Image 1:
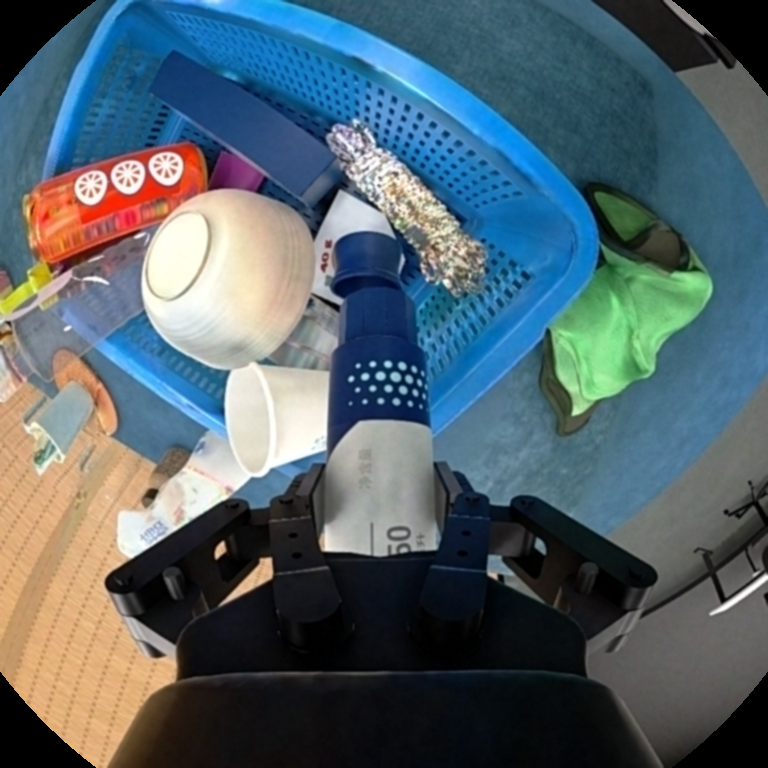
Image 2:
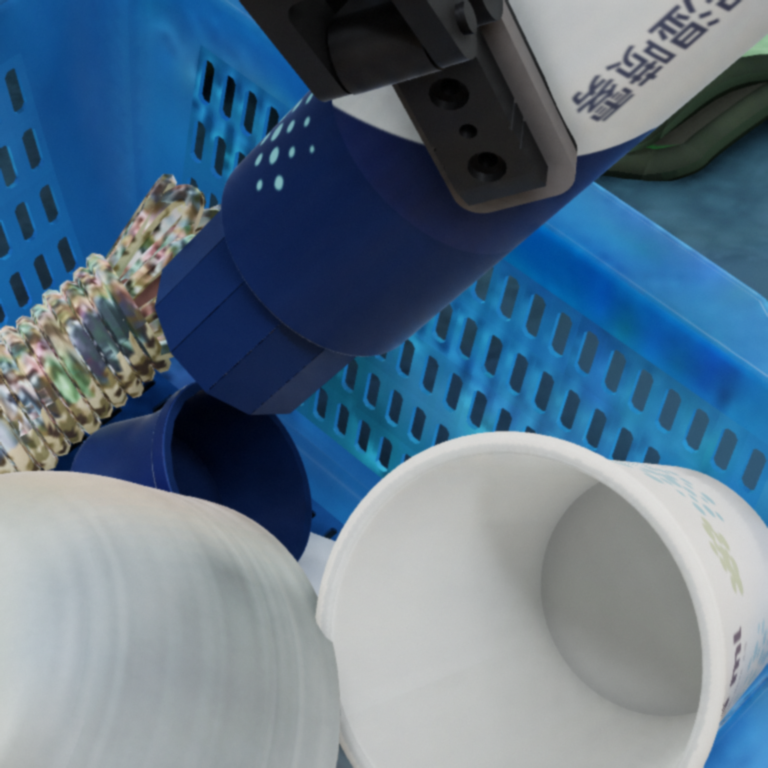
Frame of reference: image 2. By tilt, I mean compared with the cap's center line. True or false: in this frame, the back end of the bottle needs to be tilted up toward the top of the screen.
False
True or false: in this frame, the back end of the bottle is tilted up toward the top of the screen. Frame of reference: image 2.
True
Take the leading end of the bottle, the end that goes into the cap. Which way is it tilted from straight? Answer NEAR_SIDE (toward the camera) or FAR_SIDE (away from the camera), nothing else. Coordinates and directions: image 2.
FAR_SIDE
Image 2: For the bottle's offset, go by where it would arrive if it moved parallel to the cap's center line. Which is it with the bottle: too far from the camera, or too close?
Too close to the camera, 10.4 mm.
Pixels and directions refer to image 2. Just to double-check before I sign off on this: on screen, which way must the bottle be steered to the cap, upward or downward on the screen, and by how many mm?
Downward, 29.0 mm
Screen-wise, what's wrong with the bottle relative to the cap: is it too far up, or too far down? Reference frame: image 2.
It's too far up on the screen.
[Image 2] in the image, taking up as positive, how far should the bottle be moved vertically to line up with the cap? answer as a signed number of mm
-29.0 mm
